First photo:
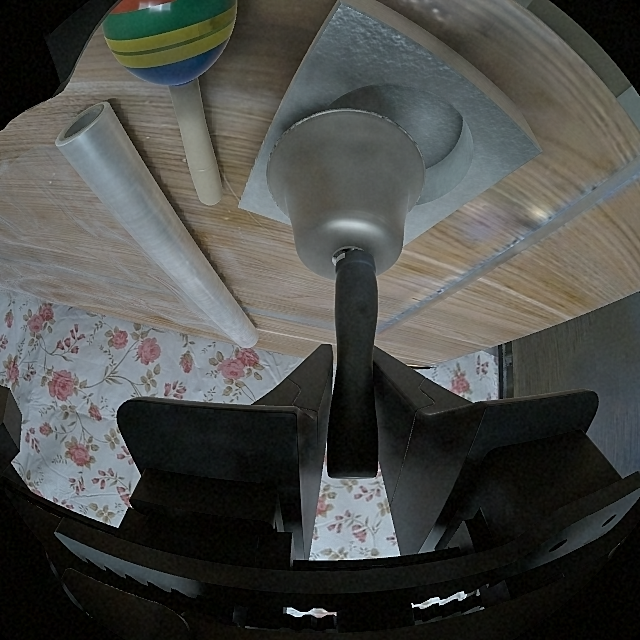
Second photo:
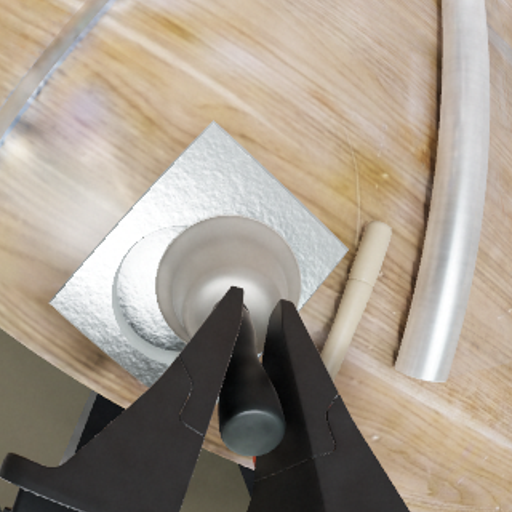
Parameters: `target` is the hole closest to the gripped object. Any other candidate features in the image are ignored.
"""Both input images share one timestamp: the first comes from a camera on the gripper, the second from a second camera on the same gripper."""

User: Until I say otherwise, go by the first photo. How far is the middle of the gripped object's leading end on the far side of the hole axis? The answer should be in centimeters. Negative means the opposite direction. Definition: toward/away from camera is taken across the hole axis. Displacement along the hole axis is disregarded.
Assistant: 1.04
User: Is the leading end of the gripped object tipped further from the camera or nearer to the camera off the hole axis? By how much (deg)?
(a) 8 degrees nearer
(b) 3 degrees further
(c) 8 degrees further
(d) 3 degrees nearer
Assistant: c
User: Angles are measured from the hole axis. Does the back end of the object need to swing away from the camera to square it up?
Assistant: Yes
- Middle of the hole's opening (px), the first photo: (392, 154)
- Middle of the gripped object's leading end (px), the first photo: (346, 179)
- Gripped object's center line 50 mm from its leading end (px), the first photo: (350, 257)
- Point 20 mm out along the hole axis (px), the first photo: (393, 183)
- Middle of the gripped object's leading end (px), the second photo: (228, 287)
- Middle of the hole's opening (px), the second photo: (183, 297)
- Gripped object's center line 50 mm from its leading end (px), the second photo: (233, 318)
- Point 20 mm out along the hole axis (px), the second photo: (185, 303)
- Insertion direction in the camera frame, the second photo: [-0.16, 0.04, 0.99]
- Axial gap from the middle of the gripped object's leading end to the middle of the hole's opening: 0.83 cm
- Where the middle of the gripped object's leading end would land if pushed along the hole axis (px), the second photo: (226, 285)
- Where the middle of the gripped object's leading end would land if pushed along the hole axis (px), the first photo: (347, 168)
